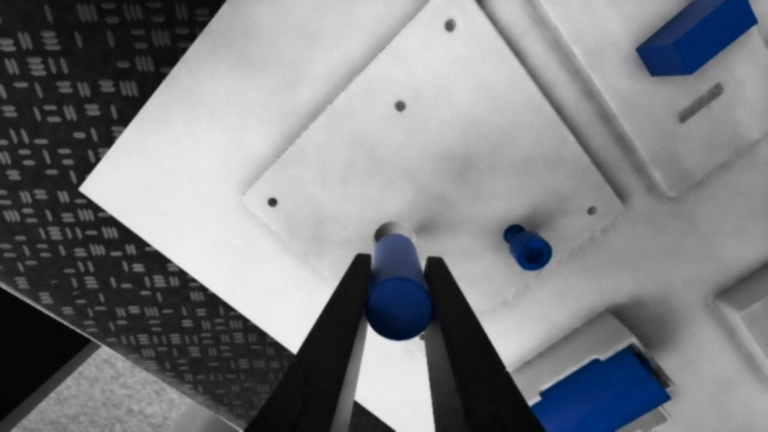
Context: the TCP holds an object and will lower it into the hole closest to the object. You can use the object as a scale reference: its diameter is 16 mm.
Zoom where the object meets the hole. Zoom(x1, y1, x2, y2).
zoom(290, 150, 540, 400)
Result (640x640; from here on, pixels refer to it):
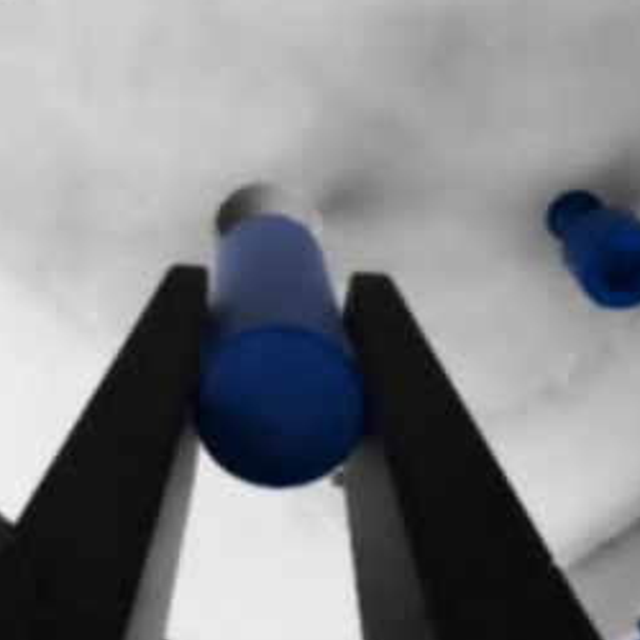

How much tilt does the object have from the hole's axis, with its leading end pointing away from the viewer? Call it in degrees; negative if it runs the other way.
12

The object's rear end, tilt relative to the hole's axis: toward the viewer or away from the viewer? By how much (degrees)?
12° toward

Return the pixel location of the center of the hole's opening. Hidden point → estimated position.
(267, 231)

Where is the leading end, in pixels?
(269, 266)

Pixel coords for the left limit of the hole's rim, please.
(213, 236)

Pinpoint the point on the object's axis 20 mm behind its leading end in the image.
(272, 309)

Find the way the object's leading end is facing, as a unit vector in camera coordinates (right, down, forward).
[0.01, -0.16, 0.99]

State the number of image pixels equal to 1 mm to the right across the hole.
6.2

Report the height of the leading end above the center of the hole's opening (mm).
13.1

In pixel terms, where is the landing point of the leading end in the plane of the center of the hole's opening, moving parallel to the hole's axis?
(265, 229)

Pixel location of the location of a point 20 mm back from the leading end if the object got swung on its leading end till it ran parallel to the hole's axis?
(276, 338)
